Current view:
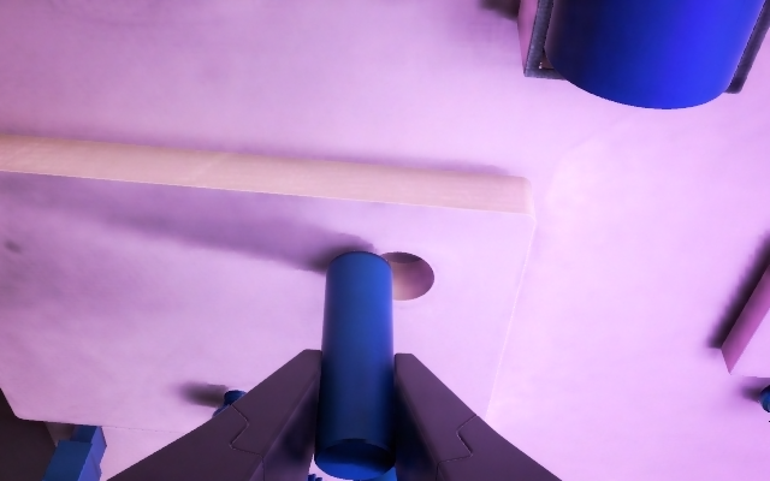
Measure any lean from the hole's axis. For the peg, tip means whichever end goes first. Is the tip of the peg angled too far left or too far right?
Too far left

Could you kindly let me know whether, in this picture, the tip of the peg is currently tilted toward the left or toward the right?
The tip is tilted toward the left.

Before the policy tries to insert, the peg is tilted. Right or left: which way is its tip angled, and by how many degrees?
Left, 5 degrees

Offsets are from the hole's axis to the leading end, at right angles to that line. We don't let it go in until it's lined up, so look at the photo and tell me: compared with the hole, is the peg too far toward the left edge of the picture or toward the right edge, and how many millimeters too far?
Toward the left edge, 9.8 mm

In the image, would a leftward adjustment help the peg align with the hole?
No

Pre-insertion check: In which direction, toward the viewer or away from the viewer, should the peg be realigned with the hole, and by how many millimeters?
Away from the viewer, 4.0 mm

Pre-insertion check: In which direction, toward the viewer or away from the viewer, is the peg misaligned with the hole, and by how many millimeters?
Toward the viewer, 4.0 mm
